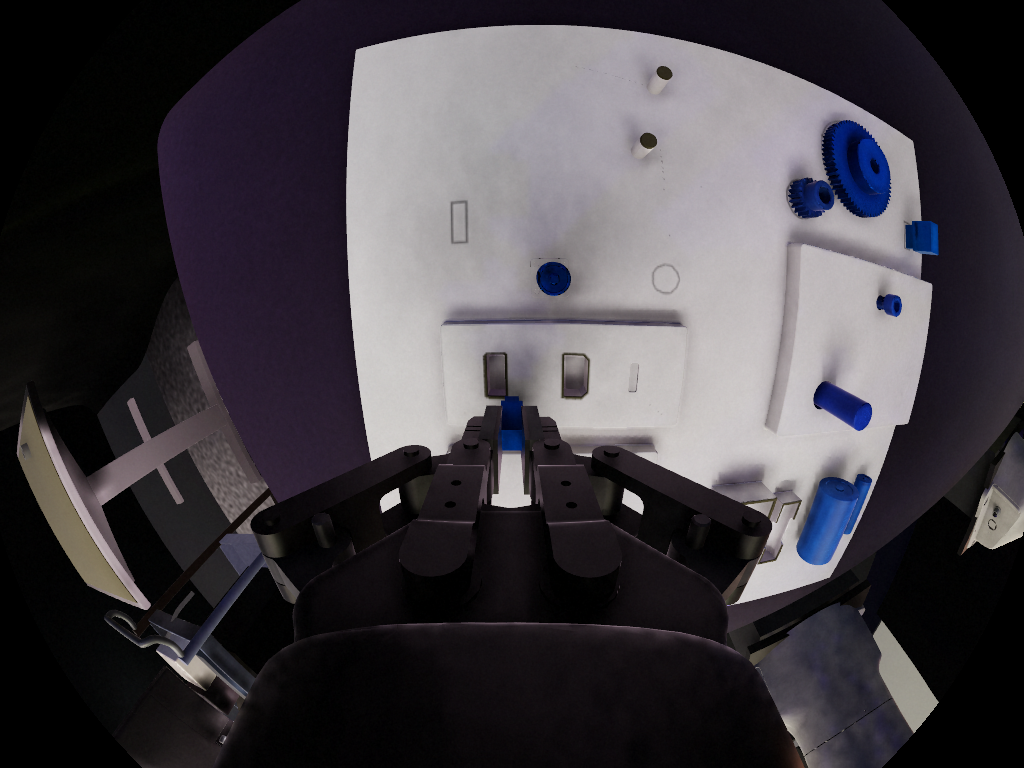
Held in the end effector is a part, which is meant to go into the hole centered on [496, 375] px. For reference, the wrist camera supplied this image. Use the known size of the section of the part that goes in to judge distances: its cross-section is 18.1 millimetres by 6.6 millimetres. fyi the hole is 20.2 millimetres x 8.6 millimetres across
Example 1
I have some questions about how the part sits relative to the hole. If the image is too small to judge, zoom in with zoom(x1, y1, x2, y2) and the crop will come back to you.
zoom(440, 310, 620, 490)
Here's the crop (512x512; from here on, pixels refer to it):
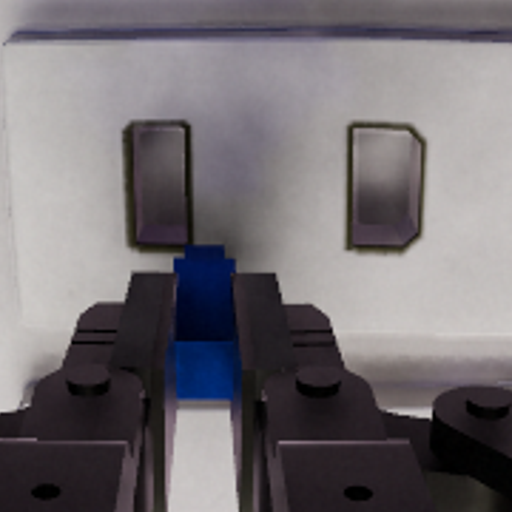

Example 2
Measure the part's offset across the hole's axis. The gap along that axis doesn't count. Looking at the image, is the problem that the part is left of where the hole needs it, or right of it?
It's right of it.

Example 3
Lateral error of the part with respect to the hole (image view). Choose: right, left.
Right

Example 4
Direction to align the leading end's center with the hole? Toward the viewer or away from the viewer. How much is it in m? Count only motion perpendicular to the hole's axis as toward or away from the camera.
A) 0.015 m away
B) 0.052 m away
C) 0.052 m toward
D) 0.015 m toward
D

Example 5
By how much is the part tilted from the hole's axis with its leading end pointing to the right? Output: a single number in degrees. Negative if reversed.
-4

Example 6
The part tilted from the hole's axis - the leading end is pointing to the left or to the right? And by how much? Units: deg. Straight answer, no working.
4 degrees left

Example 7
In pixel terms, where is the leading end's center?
(206, 294)

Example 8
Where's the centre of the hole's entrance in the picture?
(159, 187)

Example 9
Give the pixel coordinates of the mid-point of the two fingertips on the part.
(203, 350)

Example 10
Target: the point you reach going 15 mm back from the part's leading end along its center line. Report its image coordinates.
(206, 335)

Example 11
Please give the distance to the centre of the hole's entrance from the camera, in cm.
17.1 cm

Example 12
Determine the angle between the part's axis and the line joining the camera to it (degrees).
25

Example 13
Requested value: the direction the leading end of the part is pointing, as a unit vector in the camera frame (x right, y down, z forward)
[-0.01, -0.34, 0.94]

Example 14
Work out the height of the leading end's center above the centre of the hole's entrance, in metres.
0.004

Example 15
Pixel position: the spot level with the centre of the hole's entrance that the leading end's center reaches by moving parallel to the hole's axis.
(207, 286)

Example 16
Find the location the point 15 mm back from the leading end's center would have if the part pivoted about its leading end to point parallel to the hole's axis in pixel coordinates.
(200, 332)

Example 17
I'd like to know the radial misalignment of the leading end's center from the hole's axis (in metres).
0.019
